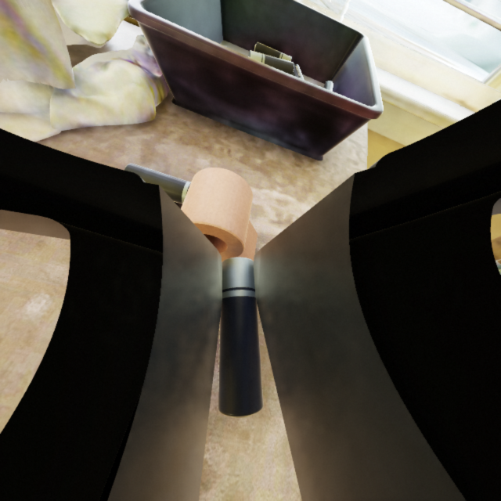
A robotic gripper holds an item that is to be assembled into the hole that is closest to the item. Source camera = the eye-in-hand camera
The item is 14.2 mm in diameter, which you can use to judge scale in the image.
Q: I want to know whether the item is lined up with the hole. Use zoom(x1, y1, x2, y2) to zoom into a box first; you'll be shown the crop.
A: zoom(80, 180, 330, 430)
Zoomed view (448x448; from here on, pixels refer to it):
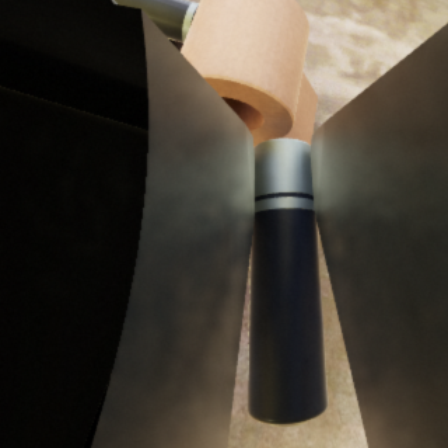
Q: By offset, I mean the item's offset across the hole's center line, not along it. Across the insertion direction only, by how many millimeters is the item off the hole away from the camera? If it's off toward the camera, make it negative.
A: +2 mm
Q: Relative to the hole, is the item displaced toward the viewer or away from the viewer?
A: Away from the viewer
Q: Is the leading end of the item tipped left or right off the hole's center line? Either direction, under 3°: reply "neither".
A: left
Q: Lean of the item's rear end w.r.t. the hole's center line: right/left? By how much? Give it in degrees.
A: right, 11°
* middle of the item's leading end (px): [282, 144]
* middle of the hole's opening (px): [230, 115]
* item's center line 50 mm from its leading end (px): [288, 413]
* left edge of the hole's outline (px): [196, 107]
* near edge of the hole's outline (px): [231, 98]
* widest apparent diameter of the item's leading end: 59 px
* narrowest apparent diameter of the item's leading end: 23 px
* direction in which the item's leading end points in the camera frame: [-0.05, -0.90, 0.43]
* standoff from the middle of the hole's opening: 4 mm
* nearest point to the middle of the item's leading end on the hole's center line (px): [227, 128]
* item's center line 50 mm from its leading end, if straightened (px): [234, 413]
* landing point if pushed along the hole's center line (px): [285, 131]
